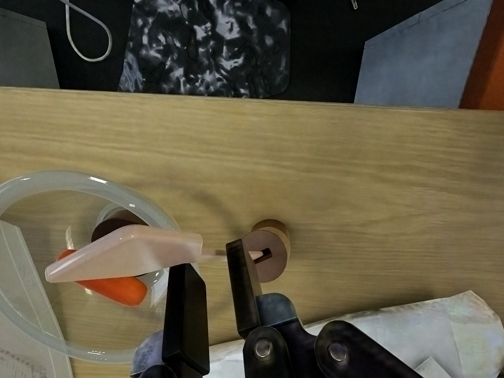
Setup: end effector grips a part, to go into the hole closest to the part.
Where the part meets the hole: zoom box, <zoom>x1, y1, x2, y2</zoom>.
<zoom>200, 210, 300, 310</zoom>
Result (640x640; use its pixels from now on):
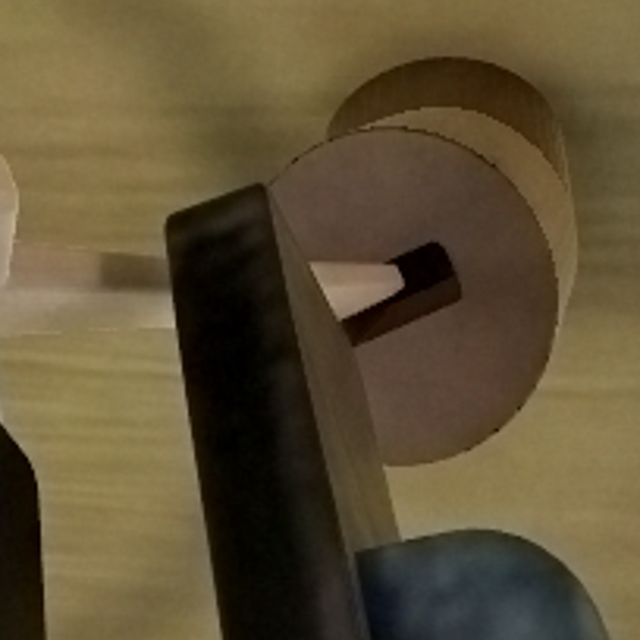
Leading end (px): (360, 296)
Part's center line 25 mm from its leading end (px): (303, 295)
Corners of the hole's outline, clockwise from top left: (316, 293), (439, 237), (466, 297), (342, 352)
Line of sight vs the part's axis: 13°
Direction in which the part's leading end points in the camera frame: [0.24, 0.25, 0.94]
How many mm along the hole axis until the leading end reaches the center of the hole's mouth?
Can't tell exactly from nearly end-on: roughly 0 to 15 mm. A look from the side would settle it.
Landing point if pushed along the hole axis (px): (366, 291)
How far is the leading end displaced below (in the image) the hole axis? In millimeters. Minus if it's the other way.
0
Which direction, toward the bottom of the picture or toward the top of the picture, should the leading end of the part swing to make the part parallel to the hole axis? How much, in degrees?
9° up
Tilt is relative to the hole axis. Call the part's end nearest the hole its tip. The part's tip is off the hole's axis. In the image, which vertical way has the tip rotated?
Down
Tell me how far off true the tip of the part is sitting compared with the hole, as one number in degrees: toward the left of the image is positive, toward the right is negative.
-3°
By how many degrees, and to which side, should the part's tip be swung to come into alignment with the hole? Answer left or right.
3 degrees, left
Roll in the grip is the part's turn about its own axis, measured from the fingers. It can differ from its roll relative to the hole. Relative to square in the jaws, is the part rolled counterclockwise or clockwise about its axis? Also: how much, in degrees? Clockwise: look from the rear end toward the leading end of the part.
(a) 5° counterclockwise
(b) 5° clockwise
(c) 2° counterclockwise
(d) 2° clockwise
a
